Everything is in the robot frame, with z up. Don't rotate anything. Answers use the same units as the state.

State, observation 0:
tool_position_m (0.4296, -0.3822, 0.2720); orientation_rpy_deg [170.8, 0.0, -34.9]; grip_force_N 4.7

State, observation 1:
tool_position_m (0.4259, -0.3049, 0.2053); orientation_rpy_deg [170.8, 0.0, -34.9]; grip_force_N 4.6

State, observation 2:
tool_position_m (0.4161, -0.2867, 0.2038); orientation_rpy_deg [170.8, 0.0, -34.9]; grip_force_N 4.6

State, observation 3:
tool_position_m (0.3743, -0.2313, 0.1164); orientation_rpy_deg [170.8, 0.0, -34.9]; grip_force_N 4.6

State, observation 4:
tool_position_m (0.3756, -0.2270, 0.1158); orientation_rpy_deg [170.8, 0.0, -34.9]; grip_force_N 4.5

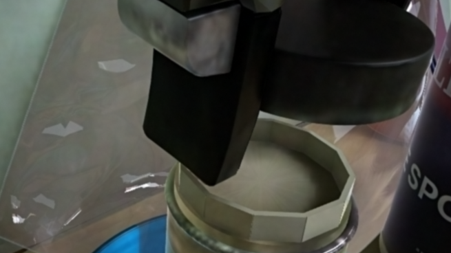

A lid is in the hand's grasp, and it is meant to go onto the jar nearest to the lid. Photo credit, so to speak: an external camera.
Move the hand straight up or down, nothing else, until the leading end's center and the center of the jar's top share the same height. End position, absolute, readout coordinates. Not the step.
(0.3756, -0.2270, 0.0886)
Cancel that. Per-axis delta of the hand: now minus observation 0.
(-0.0540, 0.1552, -0.1562)
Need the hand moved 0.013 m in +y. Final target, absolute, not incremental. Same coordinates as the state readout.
(0.3756, -0.2140, 0.1158)
